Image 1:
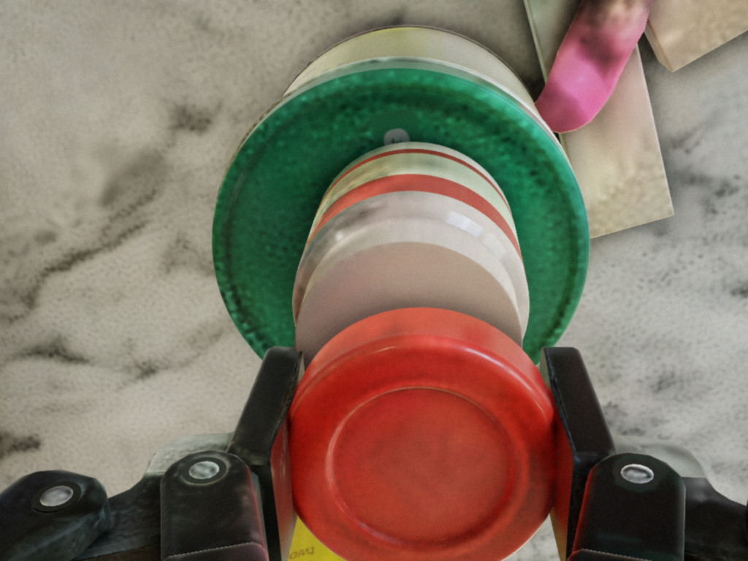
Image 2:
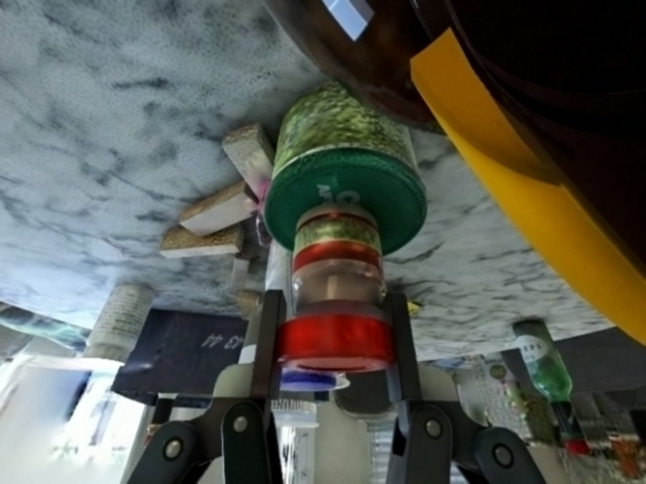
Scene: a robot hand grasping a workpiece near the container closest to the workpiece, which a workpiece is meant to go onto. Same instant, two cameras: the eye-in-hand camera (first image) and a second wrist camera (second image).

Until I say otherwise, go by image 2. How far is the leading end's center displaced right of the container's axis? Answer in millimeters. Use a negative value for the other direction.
-2

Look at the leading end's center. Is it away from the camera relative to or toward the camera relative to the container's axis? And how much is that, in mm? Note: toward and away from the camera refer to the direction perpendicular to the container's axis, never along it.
10 mm toward

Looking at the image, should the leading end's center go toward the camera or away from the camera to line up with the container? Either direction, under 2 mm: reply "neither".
away

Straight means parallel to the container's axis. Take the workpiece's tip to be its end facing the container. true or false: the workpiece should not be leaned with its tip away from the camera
false

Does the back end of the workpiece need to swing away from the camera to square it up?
No
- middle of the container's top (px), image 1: (408, 347)
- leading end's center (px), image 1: (421, 426)
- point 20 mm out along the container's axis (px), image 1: (404, 409)
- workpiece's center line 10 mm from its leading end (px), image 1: (420, 458)
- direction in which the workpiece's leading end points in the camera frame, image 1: [0.07, -0.35, 0.93]
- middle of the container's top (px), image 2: (338, 317)
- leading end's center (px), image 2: (334, 330)
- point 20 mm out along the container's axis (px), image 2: (339, 365)
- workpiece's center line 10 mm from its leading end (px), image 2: (334, 356)
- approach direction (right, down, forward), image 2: [0.01, -0.82, 0.57]
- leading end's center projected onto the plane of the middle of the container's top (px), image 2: (334, 308)
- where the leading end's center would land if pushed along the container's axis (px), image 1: (422, 397)
